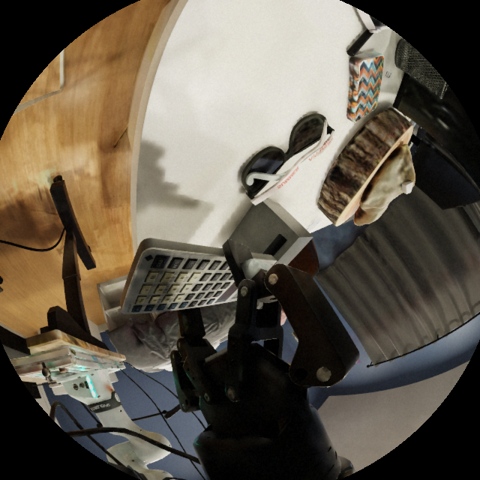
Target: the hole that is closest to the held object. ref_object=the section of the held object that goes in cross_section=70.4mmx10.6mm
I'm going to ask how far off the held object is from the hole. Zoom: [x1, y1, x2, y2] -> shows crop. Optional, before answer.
[100, 190, 350, 440]
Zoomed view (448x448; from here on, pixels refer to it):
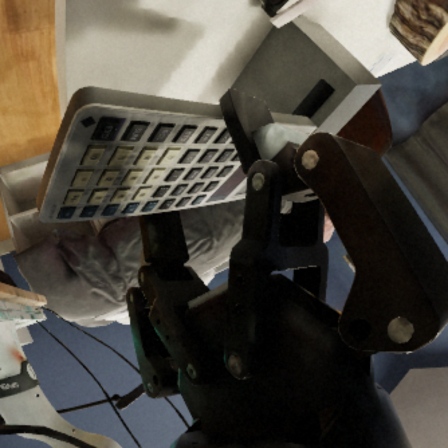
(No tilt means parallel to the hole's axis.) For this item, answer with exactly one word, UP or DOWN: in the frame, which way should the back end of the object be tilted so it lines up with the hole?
DOWN
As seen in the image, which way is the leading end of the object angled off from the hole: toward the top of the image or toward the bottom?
bottom
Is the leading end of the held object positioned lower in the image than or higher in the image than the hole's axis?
lower
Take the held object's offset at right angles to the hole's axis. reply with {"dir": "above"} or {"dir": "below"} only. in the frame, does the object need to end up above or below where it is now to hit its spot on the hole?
{"dir": "above"}
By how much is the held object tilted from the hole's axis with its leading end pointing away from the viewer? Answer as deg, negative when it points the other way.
3.0
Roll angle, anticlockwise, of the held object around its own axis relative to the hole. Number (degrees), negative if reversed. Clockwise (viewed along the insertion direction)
0.8
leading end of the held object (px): (275, 159)
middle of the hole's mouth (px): (296, 120)
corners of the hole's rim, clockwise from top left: (322, 76), (335, 90), (273, 158), (263, 145)
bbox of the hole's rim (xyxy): [263, 76, 335, 158]
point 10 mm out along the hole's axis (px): (289, 122)
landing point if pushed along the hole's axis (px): (304, 149)
